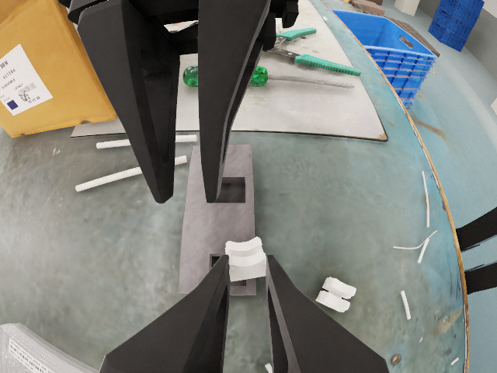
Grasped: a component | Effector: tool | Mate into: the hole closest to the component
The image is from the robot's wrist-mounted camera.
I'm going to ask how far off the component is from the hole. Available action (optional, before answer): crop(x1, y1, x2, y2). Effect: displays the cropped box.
crop(210, 230, 320, 340)
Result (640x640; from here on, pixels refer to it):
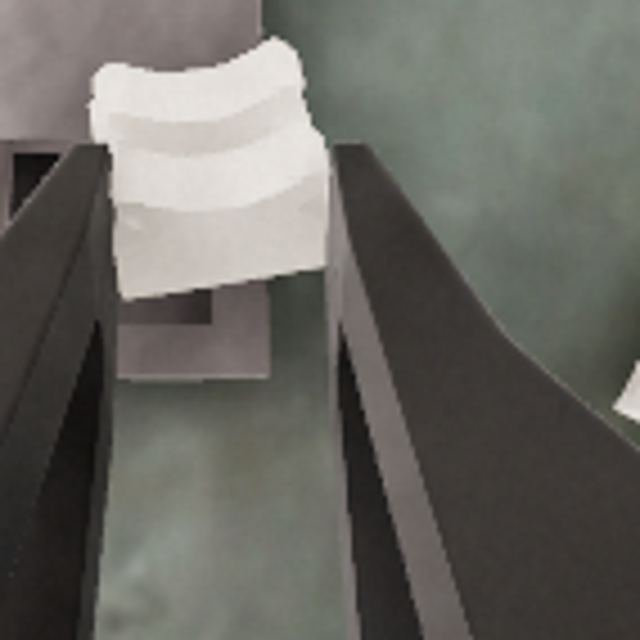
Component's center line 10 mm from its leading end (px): [208, 144]
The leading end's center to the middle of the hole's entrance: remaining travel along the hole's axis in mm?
Hard to tell from nearly end-on: probably 0 to 14 mm. A look from the side would settle it.
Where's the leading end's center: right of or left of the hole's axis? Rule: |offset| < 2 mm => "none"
Right
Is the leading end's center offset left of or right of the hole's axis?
Right
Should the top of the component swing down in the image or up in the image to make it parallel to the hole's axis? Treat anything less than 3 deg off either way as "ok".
Down
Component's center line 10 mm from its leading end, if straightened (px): [210, 194]
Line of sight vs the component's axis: 35 deg
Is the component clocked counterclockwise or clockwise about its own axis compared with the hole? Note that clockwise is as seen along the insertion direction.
Counterclockwise
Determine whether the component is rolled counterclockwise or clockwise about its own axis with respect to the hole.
Counterclockwise
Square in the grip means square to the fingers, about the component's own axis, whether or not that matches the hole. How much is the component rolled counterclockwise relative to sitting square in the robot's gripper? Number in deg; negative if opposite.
11
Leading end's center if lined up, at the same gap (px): [95, 220]
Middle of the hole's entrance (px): [102, 230]
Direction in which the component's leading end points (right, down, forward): [0.02, 0.82, 0.57]
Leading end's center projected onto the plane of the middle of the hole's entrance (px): [212, 220]
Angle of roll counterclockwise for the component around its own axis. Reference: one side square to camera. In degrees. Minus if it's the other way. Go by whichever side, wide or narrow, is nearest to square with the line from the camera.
8
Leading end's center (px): [211, 210]
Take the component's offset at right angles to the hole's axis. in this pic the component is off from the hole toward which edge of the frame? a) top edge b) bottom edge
a
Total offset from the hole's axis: 11 mm
